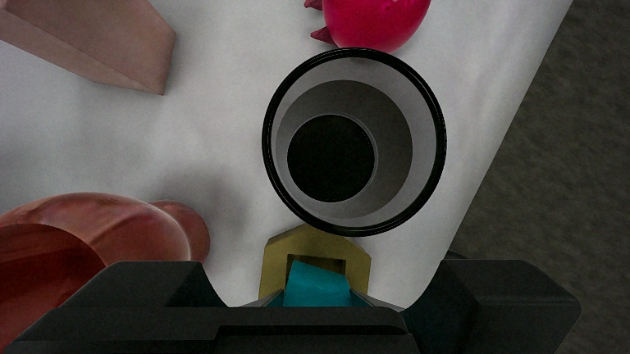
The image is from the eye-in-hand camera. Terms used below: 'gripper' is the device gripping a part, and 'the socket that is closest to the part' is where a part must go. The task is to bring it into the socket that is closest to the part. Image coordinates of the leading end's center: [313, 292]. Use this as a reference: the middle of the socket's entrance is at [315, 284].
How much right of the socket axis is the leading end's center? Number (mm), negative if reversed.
-2.1

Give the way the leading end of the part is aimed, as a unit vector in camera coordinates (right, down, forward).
[-0.04, 0.08, 1.00]

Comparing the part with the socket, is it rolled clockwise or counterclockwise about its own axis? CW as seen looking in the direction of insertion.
Clockwise

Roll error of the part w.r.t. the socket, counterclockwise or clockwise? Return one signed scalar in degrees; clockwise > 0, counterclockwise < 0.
10.7

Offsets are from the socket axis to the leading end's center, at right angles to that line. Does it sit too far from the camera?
Yes.

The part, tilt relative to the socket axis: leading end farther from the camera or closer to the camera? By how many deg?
4.3° farther

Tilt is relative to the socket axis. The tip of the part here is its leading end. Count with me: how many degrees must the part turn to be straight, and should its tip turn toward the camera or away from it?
4.3 degrees, toward the camera.

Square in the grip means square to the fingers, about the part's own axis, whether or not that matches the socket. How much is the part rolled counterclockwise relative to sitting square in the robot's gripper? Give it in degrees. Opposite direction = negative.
-17.7

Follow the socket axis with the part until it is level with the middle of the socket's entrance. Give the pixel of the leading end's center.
[313, 289]

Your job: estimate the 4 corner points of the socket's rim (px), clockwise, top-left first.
[287, 253], [348, 259], [342, 313], [280, 308]

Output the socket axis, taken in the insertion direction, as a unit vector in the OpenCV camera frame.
[-0.06, 0.00, 1.00]

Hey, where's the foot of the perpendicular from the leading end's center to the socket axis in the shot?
[315, 286]

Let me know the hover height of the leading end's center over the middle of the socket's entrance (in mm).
3.4
